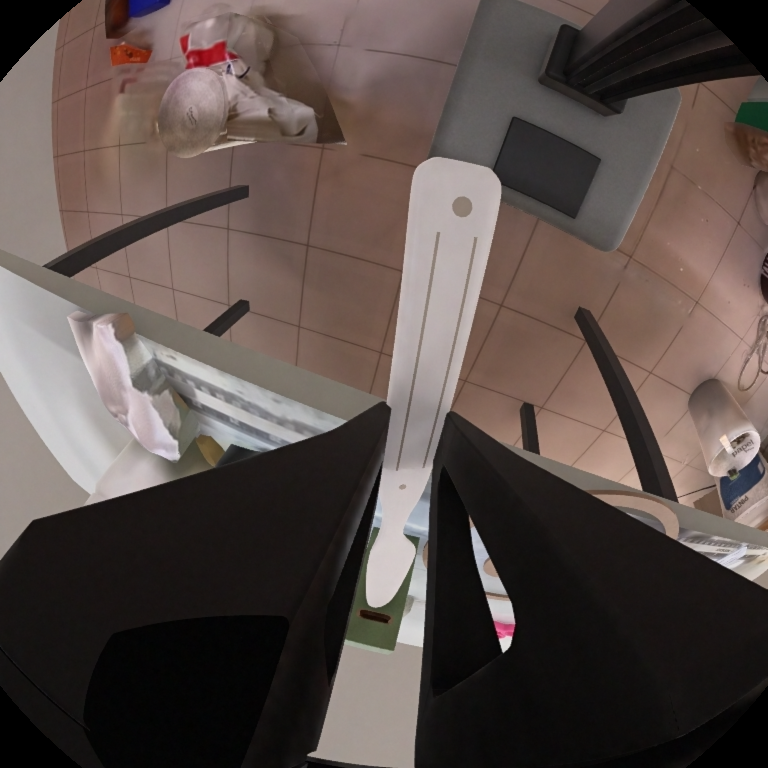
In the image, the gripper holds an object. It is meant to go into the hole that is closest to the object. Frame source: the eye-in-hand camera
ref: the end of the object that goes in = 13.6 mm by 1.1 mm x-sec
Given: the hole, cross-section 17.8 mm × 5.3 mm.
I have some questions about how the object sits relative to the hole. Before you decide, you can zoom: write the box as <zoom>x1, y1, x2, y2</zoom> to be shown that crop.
<zoom>350, 550, 450, 650</zoom>
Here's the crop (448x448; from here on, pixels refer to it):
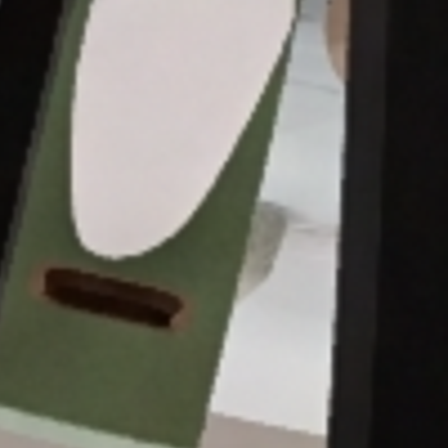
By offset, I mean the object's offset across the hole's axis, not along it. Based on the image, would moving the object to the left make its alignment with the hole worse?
No
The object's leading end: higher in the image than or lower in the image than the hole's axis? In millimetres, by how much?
higher, 4 mm
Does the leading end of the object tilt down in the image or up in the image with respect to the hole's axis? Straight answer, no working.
down
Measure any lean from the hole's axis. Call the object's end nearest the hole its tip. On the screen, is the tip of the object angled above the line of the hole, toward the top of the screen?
No
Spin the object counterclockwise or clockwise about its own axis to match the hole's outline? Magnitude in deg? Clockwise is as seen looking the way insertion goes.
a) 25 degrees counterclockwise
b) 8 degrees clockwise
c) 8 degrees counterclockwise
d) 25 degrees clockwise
d
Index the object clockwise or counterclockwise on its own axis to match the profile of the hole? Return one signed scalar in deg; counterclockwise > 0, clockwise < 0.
-25
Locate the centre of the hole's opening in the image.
(111, 297)
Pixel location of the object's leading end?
(125, 252)
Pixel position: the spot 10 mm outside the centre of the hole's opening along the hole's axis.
(117, 283)
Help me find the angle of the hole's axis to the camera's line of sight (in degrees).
11 degrees
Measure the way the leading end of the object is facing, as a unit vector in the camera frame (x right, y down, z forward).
[-0.10, 0.83, 0.55]
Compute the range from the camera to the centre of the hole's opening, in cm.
20.6 cm
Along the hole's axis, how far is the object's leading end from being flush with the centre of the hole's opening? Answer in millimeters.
Can't tell exactly when looking along the axis: roughly 3 to 24 mm. A side view would help.
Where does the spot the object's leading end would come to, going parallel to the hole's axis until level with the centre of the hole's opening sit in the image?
(119, 267)
